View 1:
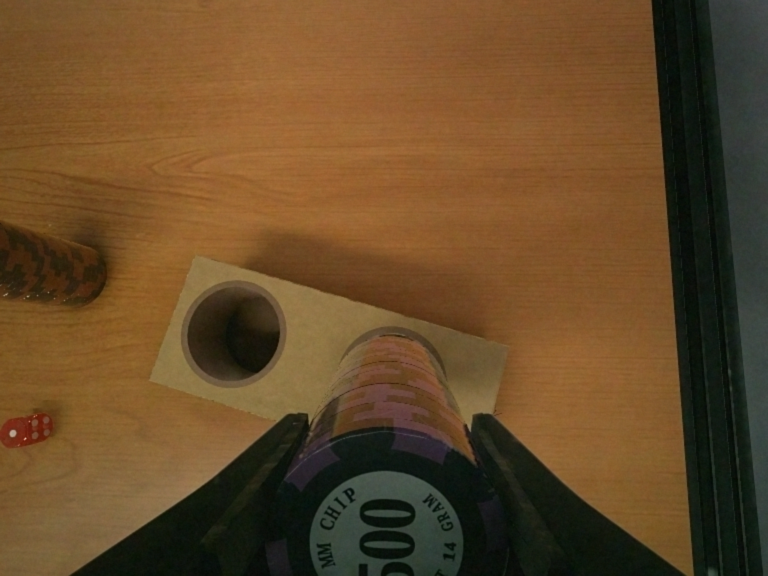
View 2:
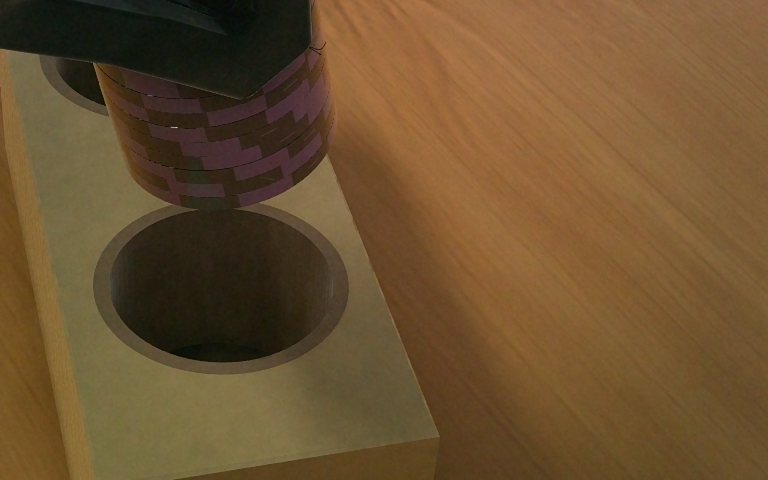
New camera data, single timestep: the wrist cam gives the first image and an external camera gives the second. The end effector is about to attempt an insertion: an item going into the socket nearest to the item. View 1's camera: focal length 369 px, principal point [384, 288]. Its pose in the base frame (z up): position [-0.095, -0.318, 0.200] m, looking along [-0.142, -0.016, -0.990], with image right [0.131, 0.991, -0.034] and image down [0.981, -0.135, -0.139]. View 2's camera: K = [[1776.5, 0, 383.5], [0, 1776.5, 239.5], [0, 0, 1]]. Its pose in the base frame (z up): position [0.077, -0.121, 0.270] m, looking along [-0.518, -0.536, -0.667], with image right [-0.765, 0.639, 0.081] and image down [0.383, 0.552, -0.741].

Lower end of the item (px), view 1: [389, 392]
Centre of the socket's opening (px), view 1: [391, 381]
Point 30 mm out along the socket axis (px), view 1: [390, 390]
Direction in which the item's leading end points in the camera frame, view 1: [0.02, -0.08, 1.00]
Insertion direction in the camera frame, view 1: [0.03, 0.14, 0.99]
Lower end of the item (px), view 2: [228, 128]
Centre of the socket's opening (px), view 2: [221, 281]
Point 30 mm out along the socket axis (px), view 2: [225, 164]
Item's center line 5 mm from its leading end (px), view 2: [224, 109]
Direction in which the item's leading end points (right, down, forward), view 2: [0.10, 0.65, 0.75]
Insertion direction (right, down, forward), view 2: [-0.08, 0.74, 0.67]
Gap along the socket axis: 38.2 mm
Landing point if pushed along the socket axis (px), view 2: [224, 280]
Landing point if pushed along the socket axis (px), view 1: [391, 380]
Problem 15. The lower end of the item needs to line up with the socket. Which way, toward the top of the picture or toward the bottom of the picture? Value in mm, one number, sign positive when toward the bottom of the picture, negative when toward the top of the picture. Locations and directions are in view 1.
+0.6
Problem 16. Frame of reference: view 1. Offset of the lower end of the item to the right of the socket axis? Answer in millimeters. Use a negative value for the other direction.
0.0
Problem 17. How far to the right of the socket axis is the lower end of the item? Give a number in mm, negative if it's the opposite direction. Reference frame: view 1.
0.0
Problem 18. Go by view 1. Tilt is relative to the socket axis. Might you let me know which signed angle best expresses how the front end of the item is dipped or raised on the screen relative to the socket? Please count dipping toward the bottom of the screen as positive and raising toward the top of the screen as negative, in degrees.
-13°
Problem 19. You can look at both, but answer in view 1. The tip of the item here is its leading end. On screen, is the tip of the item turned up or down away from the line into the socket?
up
